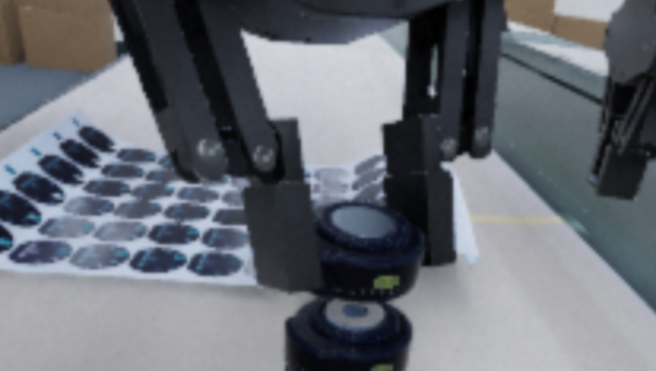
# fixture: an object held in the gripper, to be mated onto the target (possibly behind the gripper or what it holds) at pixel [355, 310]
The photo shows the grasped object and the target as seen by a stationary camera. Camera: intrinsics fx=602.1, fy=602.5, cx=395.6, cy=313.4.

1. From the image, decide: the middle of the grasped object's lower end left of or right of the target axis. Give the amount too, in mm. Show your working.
Leading end at (352, 268), target at (355, 310)
Gap along the axis ≈ 10.7 mm
Pushed straight on, it lands at (348, 308)
Its miss has a component of 6.9 px left
Scale that way ≈ 4.19 px/mm
Offset = 6.9 / 4.19 = 1.6 mm
Answer: 1.6 mm left

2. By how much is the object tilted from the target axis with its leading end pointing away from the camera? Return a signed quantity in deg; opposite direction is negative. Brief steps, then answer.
Leading end at (352, 268)
10 mm back along its center line: (357, 229)
If it were straight, that would be at (356, 228)
The difference has a component of 1.5 px towards the camera
At about 1.71 px/mm, that's 1.5 / 1.71 = 0.9 mm
Its tail end leans asin(0.9 / 10) = 5° that way, so its leading end points away from the camera
Answer: 5

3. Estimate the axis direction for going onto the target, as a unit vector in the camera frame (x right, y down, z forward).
[-0.12, 0.86, 0.49]

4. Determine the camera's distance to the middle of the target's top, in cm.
14.4 cm

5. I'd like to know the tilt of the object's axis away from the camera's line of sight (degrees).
59

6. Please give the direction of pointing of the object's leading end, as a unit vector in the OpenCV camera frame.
[-0.17, 0.81, 0.56]

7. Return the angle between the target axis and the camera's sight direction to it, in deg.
60
